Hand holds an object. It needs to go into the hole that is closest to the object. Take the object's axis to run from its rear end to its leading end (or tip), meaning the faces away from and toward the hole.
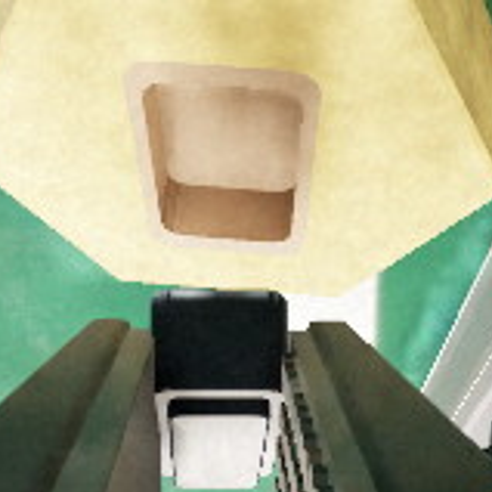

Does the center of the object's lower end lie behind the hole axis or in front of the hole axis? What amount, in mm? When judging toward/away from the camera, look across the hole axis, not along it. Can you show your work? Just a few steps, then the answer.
Leading end at (216, 347), hole at (224, 172)
Gap along the axis ≈ 25.7 mm
Pushed straight in, it lands at (239, 145)
Its miss has a component of 29.0 px toward the viewer
Scale that way ≈ 5.07 px/mm
Offset = 29.0 / 5.07 = 5.7 mm
Final answer: 5.7 mm in front
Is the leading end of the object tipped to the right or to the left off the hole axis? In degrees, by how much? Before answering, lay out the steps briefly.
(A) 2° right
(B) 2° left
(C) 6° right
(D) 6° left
Leading end at (216, 347)
10 mm back along its center line: (217, 429)
If it were straight, that would be at (207, 429)
The difference has a component of 9.5 px to the right
At about 8.78 px/mm, that's 9.5 / 8.78 = 1.1 mm
Its rear end leans asin(1.1 / 10) = 6° that way, so its leading end points to the left
Final answer: D
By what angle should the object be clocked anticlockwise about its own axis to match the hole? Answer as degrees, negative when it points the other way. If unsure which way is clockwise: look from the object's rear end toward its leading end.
3
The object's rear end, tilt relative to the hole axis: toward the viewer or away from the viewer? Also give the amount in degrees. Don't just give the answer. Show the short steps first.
Leading end at (216, 347)
10 mm back along its center line: (217, 429)
If it were straight, that would be at (207, 429)
The difference has a component of 1.0 px toward the viewer
At about 3.0 px/mm, that's 1.0 / 3.0 = 0.3 mm
Its rear end leans asin(0.3 / 10) = 2° that way, so its leading end points away from the viewer
Final answer: 2° toward
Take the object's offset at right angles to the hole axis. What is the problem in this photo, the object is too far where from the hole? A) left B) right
B
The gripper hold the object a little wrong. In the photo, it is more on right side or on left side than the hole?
Right side
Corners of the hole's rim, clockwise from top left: (139, 80), (304, 92), (290, 244), (162, 234)
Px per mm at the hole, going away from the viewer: 4.8
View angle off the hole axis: 57°
